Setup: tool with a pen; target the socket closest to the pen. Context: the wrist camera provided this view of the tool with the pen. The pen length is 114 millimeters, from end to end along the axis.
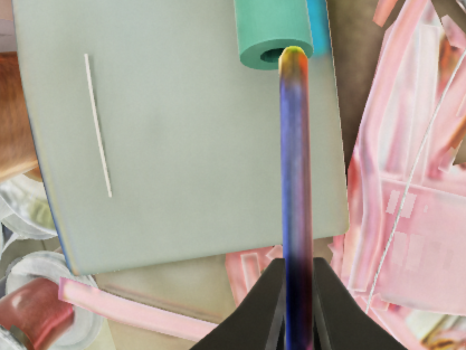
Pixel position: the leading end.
(293, 49)

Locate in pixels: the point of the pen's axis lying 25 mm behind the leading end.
(294, 131)

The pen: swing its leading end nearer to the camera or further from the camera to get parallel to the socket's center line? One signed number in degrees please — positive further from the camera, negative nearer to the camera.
1

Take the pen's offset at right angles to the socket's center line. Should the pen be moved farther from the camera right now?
Yes

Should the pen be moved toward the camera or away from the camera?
away from the camera

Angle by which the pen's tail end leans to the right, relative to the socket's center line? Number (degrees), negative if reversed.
-6

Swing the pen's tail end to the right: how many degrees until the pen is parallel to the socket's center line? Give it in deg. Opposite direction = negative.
6

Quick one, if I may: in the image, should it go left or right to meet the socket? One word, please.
left

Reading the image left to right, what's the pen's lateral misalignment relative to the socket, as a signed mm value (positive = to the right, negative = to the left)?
+5 mm

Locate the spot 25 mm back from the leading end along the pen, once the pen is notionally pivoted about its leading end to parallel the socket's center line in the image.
(303, 130)

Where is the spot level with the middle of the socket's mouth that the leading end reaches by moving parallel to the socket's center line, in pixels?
(292, 47)

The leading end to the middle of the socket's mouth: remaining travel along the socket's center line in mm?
1 mm

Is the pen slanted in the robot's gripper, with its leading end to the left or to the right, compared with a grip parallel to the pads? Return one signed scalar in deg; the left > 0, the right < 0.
1

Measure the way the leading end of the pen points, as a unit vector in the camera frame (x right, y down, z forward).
[-0.02, -1.00, 0.00]

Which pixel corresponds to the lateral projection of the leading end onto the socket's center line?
(277, 58)

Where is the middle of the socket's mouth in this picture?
(276, 55)

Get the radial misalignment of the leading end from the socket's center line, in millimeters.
7
